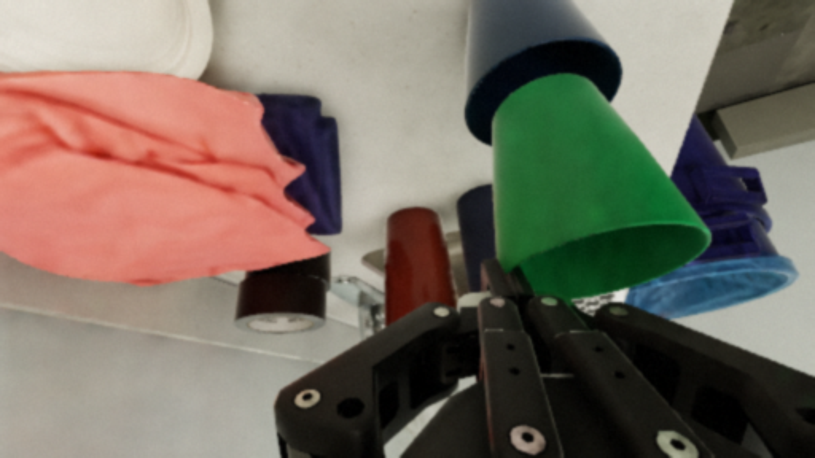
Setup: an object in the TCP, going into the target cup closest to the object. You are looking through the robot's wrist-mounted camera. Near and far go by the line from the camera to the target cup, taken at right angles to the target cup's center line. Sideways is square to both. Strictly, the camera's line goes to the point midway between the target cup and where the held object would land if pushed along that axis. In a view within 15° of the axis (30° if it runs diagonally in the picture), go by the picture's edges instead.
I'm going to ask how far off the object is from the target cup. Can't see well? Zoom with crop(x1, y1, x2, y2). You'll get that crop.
crop(290, 0, 680, 390)
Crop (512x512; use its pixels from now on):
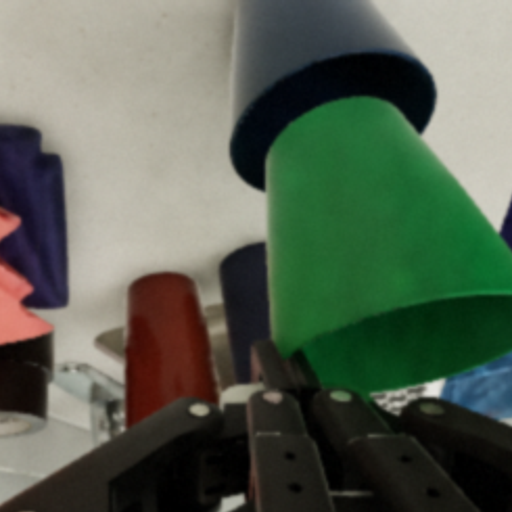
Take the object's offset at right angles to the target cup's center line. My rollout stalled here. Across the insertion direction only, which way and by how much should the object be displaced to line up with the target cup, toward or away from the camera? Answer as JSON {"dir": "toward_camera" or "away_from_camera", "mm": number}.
{"dir": "away_from_camera", "mm": 7.8}
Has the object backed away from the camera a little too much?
No
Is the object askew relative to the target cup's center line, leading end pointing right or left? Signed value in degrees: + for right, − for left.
-2
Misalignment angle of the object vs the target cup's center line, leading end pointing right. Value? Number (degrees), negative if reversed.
-2
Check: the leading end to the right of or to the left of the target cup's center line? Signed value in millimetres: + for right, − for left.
-0.3
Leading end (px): [332, 151]
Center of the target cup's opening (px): [328, 135]
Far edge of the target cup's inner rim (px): [344, 187]
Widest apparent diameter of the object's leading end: 149 px
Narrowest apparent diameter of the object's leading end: 87 px
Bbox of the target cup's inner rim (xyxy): [233, 53, 431, 195]
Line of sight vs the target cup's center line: 50 deg
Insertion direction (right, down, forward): [-0.07, -0.89, 0.45]
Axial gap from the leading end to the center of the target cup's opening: 14.3 mm
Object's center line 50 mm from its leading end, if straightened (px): [366, 264]
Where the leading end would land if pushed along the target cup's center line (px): [324, 123]
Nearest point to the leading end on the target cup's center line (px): [336, 163]
